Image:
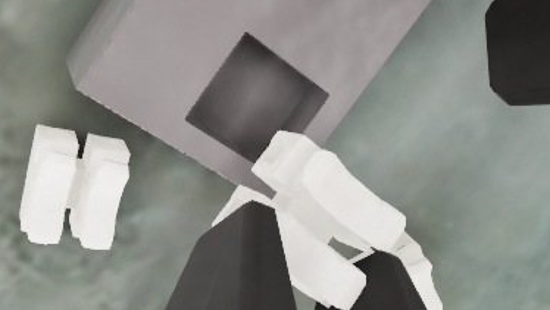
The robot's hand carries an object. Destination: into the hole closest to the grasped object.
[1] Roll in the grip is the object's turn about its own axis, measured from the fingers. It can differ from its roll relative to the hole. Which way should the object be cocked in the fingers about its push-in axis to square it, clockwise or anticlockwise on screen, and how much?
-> anticlockwise, 15.1°
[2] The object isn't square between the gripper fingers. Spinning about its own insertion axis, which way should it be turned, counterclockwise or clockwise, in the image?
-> counterclockwise
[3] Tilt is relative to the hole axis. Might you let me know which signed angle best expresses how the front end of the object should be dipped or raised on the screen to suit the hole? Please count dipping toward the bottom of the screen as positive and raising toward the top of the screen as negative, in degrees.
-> -14.7°
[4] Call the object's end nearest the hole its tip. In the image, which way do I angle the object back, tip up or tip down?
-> Tip up
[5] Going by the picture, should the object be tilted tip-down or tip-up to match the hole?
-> tip-up
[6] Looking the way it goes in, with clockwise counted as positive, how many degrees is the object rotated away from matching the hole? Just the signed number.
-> +6.4
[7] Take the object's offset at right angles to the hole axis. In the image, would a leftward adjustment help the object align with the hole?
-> No
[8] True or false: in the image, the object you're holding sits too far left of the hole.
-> True
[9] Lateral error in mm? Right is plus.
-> -5 mm
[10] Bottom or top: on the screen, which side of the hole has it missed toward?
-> bottom
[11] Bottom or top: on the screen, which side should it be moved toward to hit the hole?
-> top
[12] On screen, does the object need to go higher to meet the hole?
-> Yes
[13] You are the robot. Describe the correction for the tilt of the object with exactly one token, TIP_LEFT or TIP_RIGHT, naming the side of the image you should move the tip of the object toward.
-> TIP_RIGHT
